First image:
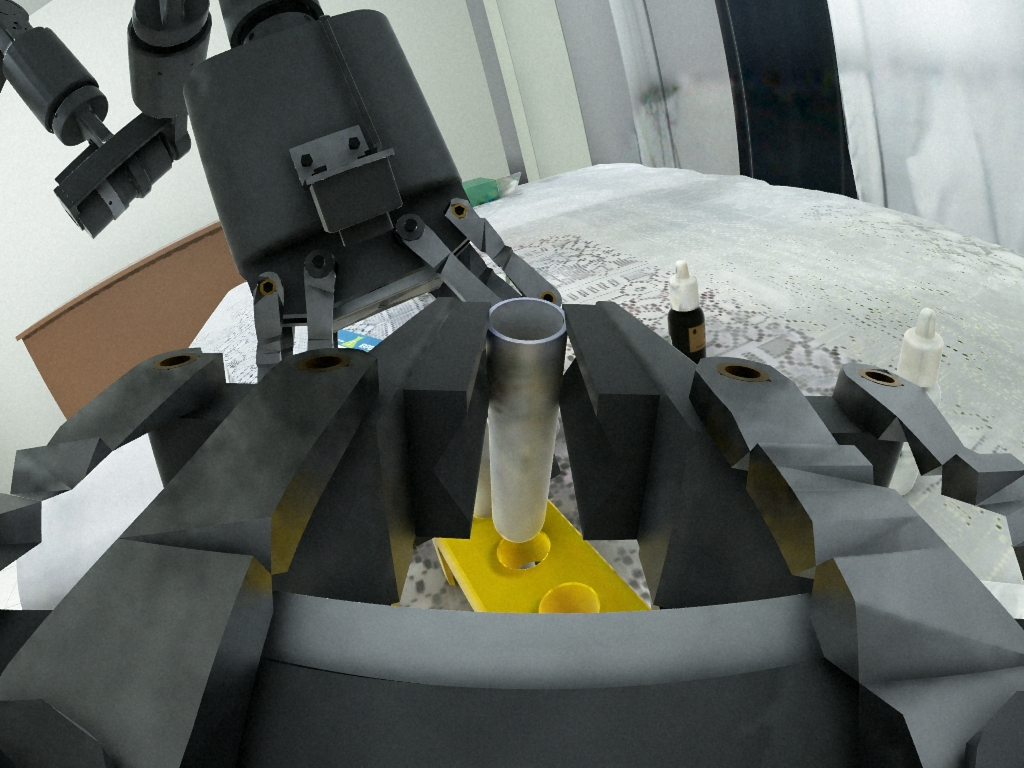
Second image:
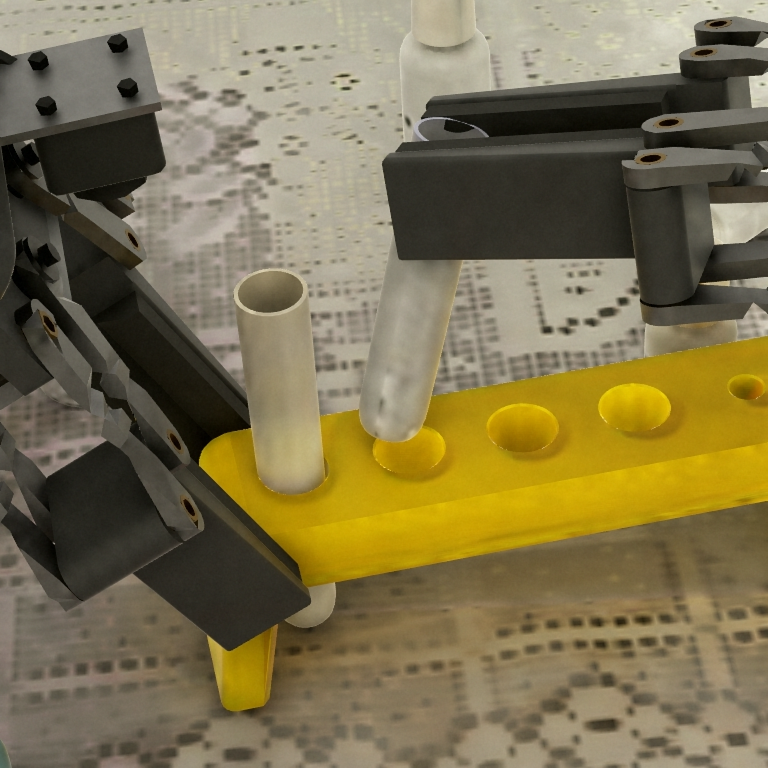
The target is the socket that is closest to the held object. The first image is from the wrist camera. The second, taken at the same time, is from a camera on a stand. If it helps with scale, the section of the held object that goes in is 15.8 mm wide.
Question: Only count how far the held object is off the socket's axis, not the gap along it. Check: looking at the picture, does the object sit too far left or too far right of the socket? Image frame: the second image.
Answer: Too far left

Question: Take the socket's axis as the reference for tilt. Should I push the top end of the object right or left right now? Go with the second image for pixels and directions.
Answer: Left

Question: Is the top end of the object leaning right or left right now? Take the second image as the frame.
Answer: Right

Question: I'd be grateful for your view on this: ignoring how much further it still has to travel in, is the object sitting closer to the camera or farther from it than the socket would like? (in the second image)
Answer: farther

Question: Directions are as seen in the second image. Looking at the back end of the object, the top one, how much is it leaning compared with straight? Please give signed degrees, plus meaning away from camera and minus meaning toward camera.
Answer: +11°

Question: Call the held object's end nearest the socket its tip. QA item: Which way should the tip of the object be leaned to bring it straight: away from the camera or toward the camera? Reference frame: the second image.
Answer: The tip should be leaned 11° away from the camera.

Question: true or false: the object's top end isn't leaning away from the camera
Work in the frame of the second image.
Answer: false
